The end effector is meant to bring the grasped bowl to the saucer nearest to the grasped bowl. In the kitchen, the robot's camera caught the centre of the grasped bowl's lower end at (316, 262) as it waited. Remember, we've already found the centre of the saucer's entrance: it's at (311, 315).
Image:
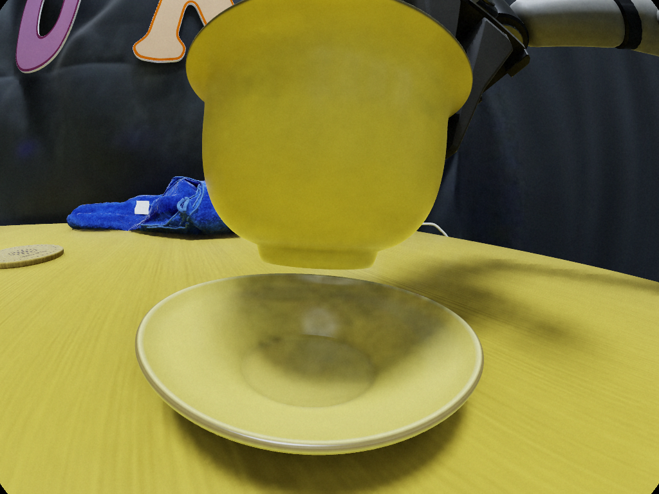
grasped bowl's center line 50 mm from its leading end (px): (328, 105)
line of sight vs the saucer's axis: 67°
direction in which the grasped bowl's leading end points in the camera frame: [-0.07, 1.00, 0.04]
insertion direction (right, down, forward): [-0.07, 0.99, 0.15]
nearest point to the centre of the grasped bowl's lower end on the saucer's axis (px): (314, 268)
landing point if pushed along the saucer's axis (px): (313, 306)
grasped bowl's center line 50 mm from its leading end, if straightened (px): (328, 98)

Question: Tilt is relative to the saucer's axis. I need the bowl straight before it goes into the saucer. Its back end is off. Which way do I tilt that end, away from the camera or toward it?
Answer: Toward the camera.

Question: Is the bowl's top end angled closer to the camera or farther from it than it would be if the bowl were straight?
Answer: It's angled farther from the camera.

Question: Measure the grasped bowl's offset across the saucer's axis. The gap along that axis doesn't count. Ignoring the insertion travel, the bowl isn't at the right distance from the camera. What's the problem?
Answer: It's too far from the camera.

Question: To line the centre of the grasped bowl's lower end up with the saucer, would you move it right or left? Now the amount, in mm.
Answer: left, 1 mm
